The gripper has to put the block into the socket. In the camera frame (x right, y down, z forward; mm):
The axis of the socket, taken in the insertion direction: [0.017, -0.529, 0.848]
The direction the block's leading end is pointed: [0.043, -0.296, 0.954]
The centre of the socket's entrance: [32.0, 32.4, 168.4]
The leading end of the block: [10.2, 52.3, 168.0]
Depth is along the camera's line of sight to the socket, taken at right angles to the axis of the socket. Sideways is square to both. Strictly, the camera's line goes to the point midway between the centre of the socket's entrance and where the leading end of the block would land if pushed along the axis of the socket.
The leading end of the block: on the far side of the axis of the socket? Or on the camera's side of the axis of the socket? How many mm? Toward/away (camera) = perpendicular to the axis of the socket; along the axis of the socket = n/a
13.2 mm to the far side
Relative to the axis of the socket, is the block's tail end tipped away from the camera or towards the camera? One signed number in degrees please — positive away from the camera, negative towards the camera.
-15
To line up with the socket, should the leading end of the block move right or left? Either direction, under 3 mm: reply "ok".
right
